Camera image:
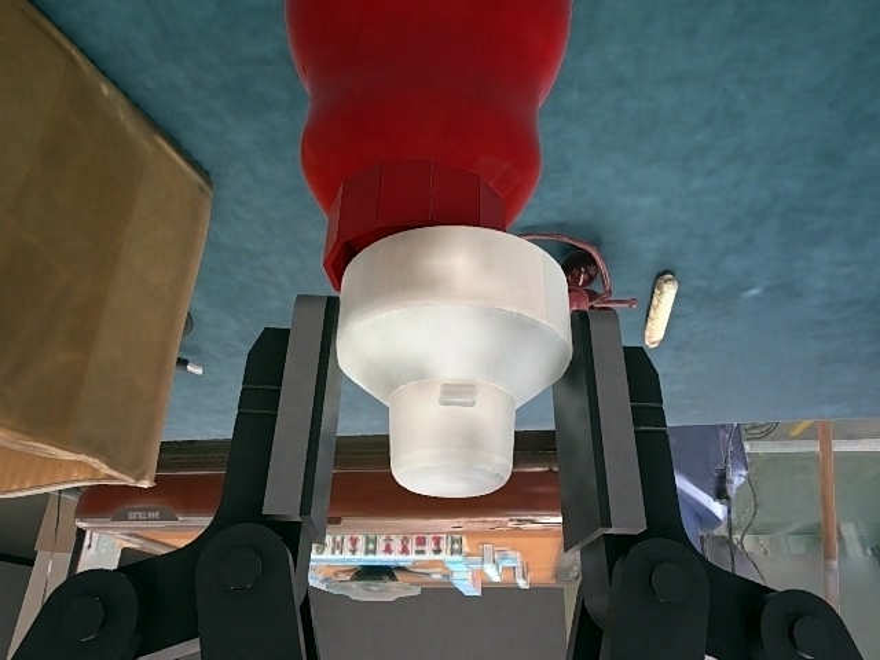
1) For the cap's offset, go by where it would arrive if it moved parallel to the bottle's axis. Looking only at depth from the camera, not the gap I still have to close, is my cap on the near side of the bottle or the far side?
It's on the near side.

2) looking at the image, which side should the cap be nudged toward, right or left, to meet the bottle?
left
